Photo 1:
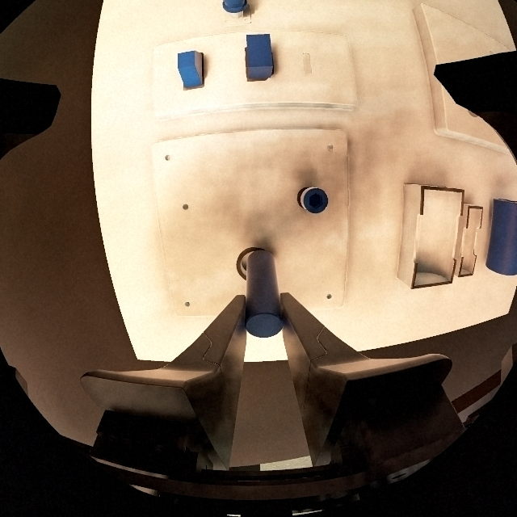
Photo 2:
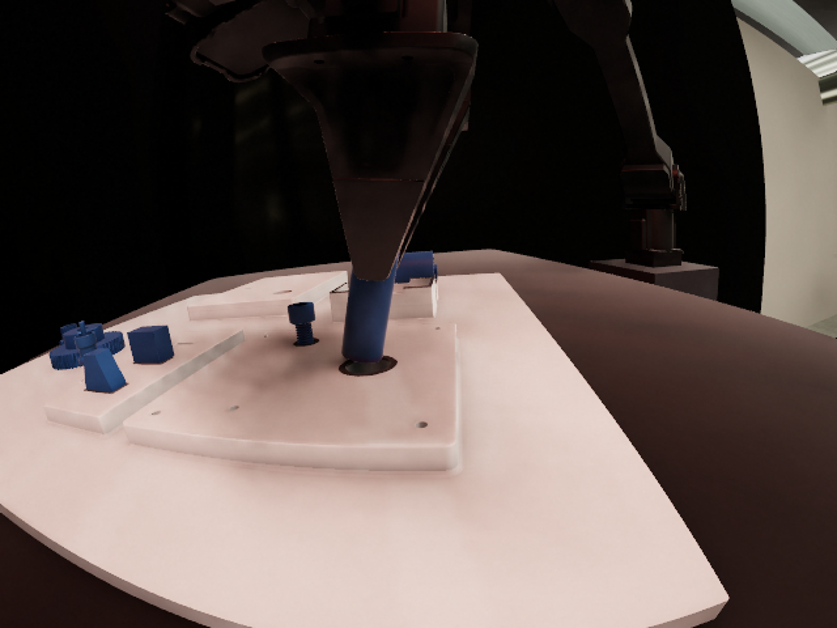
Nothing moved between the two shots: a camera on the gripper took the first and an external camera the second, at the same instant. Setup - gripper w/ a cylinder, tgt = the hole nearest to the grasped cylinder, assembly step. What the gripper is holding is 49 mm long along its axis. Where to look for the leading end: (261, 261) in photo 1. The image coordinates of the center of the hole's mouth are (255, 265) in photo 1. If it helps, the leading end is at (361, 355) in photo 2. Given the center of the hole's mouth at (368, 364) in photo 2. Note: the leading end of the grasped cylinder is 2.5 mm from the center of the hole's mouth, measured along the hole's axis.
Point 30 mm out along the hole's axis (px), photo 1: (254, 287)
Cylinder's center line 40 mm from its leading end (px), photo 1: (263, 311)
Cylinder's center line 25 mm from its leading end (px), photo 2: (370, 292)
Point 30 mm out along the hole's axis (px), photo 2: (359, 285)
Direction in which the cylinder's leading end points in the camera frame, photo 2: [-0.17, 0.95, 0.26]
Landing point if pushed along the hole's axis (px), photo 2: (362, 361)
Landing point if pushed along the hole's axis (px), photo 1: (261, 260)
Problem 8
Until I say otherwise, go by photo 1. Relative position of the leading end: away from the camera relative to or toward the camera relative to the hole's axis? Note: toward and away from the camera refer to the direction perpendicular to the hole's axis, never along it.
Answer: Toward
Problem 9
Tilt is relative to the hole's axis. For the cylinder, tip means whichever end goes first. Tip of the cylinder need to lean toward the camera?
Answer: No
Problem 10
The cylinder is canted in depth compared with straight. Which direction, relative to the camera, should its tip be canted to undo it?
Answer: Away from the camera
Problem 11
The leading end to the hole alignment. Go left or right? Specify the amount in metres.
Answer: Left, 0.003 m
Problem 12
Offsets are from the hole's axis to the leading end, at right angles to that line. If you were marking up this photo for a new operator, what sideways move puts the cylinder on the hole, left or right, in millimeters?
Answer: Left, 3 mm
